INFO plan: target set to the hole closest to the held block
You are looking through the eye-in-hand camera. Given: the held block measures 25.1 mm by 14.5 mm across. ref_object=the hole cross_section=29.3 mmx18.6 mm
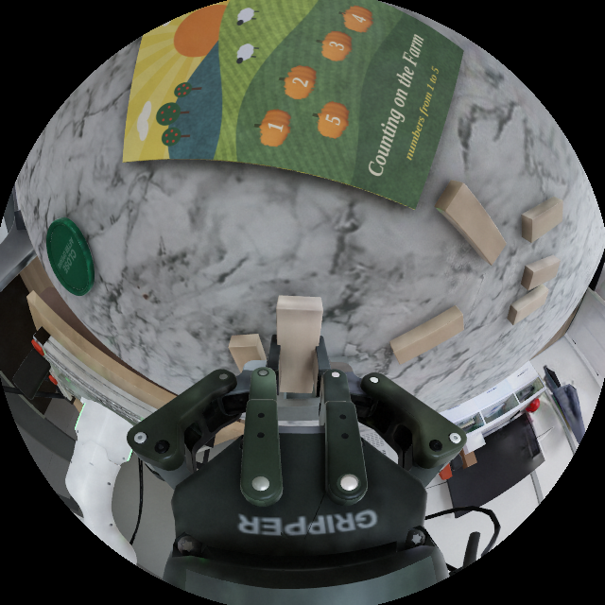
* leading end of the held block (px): [295, 385]
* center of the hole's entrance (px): [301, 389]
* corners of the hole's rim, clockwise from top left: [284, 380], [318, 379], [318, 397], [283, 398]
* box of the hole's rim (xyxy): [283, 379, 318, 398]
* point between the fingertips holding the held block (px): [296, 347]
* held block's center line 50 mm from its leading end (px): [298, 337]
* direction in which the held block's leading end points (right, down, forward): [-0.05, 0.86, 0.51]
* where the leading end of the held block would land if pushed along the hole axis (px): [297, 395]
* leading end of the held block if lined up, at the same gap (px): [299, 379]

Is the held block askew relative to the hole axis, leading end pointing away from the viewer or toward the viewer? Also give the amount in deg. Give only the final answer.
toward, 4°

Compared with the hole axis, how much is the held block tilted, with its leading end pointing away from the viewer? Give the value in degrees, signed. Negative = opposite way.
-4

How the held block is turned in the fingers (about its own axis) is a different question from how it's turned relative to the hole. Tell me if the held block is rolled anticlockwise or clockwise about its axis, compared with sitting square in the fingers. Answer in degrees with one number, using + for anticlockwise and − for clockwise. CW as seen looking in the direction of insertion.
-2

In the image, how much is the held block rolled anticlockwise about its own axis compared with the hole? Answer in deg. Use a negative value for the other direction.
+1

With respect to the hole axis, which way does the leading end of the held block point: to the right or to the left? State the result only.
left

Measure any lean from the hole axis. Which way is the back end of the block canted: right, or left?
It's canted right.

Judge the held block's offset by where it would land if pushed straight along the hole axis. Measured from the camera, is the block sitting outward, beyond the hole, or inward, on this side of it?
Inward

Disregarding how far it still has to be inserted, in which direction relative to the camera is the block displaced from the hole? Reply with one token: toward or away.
toward
